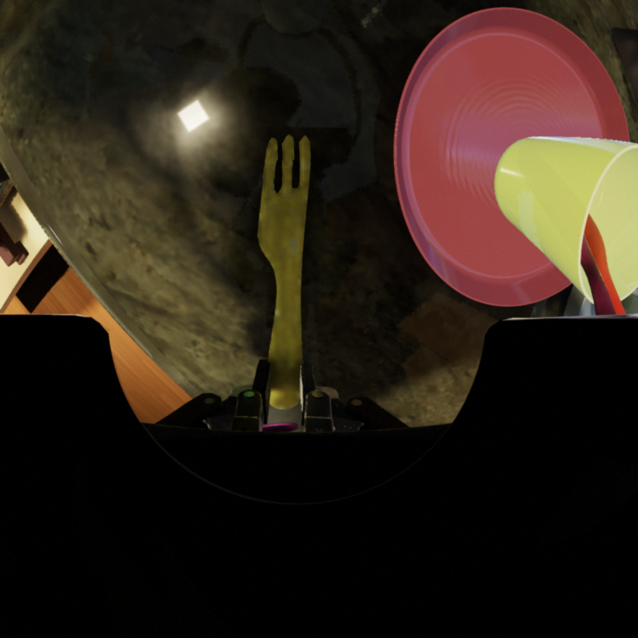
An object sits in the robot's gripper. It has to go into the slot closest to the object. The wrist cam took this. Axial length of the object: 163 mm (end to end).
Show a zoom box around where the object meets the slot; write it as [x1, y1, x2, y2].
[200, 290, 400, 490]
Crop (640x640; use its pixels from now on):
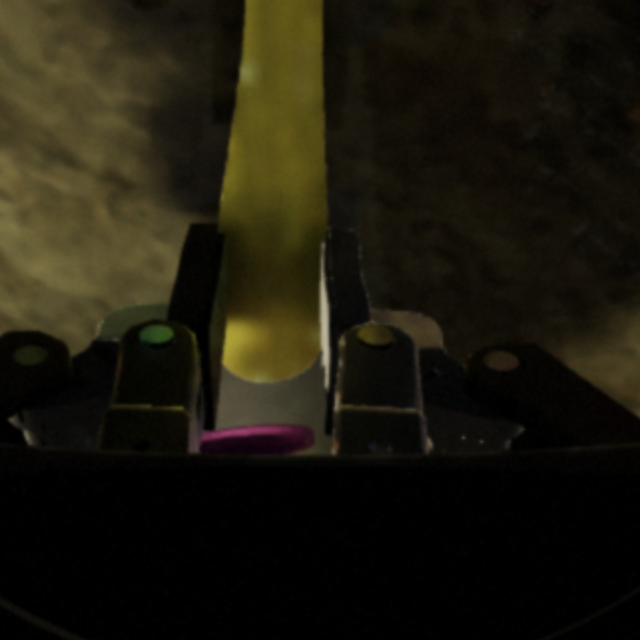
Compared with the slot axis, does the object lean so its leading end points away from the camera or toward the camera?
toward
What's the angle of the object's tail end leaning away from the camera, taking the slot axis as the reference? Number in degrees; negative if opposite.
+4
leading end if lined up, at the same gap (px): (231, 401)
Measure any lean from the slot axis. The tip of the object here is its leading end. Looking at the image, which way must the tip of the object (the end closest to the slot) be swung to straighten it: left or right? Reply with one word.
right
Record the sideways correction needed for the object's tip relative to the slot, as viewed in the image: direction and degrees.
Right, 7°
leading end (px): (269, 379)
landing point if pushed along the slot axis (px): (278, 424)
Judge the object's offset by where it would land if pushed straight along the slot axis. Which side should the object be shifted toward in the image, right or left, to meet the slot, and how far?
Left, 8.7 mm
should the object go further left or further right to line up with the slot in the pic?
further left
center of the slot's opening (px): (242, 444)
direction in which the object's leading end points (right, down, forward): [-0.05, 0.87, 0.49]
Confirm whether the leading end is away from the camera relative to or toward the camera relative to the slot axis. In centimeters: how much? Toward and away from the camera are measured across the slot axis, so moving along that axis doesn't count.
away, 0.37 cm
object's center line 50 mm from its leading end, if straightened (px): (236, 199)
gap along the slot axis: 1.57 cm
